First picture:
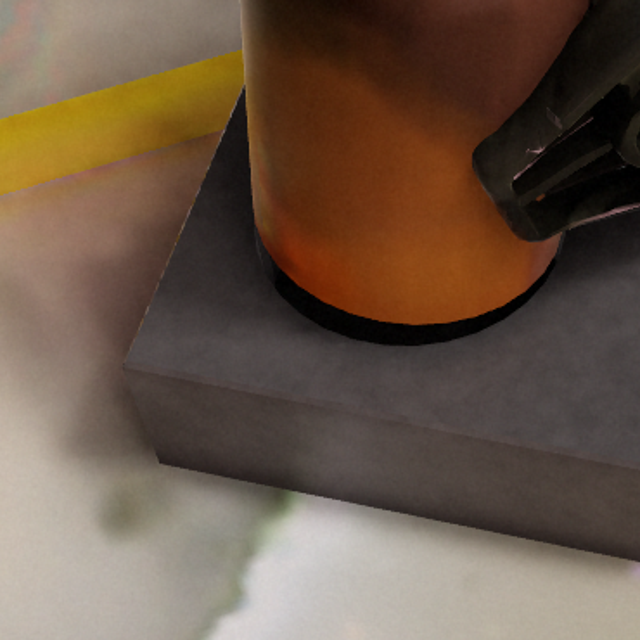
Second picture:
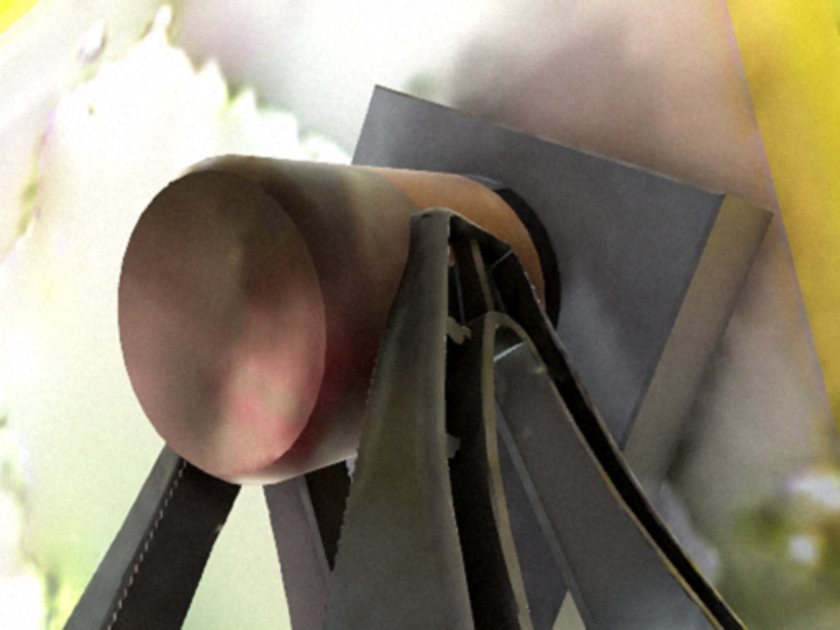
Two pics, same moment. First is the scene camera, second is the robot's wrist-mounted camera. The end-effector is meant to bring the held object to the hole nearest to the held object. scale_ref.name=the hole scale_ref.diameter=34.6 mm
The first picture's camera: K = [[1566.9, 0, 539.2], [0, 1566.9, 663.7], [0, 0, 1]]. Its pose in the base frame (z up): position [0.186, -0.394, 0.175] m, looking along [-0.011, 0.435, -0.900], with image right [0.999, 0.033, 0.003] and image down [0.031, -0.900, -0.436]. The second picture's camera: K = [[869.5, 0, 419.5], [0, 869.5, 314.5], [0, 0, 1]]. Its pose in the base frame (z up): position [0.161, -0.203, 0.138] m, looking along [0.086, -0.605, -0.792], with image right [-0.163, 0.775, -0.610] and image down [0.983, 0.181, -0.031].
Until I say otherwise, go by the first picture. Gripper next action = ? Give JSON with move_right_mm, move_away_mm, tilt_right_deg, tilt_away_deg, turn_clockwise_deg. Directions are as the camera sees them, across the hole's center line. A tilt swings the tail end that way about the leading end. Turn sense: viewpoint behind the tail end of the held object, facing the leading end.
{"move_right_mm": -0.1, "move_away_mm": 0.6, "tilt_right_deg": -6, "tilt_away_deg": -2, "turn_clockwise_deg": 0}
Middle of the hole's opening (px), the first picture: (410, 219)
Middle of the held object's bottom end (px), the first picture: (409, 204)
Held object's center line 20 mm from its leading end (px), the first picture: (417, 55)
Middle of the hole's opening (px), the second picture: (450, 298)
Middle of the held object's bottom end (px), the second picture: (433, 297)
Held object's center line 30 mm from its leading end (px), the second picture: (278, 316)
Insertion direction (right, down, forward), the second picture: [0.61, 0.03, 0.79]
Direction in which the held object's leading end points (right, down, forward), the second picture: [0.58, -0.08, 0.81]
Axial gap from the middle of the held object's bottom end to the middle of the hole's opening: 3.0 mm
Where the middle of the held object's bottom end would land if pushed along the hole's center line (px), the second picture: (446, 298)
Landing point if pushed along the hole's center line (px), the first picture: (411, 223)

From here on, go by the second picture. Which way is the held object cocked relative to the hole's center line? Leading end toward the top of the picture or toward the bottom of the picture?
Up
